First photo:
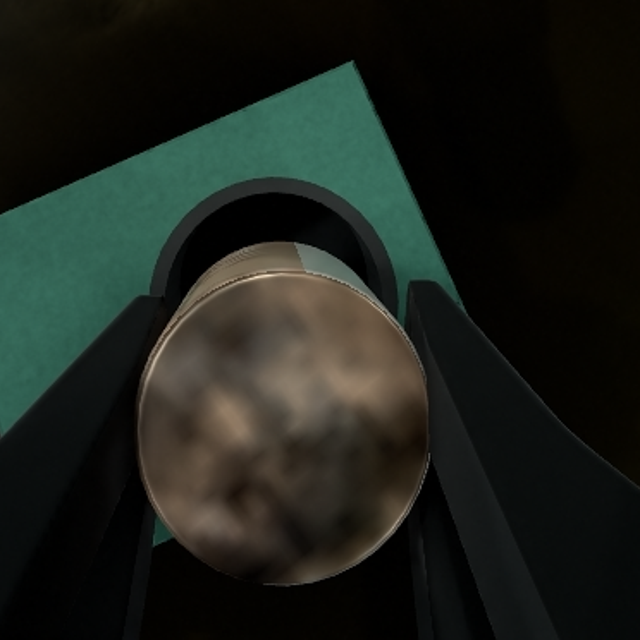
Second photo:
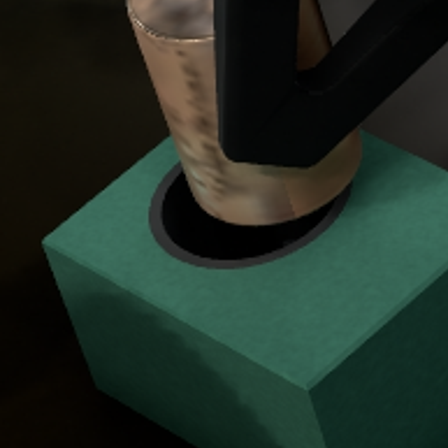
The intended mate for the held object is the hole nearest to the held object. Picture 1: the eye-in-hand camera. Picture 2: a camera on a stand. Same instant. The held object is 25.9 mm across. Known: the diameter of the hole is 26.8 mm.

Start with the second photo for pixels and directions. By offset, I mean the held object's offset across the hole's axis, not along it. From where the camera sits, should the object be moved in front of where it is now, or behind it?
in front

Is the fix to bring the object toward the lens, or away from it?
Toward the lens, 1.5 mm.

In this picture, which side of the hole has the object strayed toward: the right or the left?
It has strayed toward the right.
